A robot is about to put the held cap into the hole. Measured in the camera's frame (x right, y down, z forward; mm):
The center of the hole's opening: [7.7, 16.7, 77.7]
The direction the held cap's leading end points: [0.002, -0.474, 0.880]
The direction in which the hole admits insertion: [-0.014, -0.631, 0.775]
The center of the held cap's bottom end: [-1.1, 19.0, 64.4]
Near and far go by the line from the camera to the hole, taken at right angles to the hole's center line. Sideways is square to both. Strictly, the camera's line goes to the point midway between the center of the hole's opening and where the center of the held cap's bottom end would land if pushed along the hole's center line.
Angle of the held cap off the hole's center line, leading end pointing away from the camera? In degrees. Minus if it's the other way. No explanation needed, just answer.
11

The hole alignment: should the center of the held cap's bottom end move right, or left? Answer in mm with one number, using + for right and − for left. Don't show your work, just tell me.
8.5

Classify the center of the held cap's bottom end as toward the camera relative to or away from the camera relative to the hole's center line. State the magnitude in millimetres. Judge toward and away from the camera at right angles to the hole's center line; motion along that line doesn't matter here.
7.2 mm toward
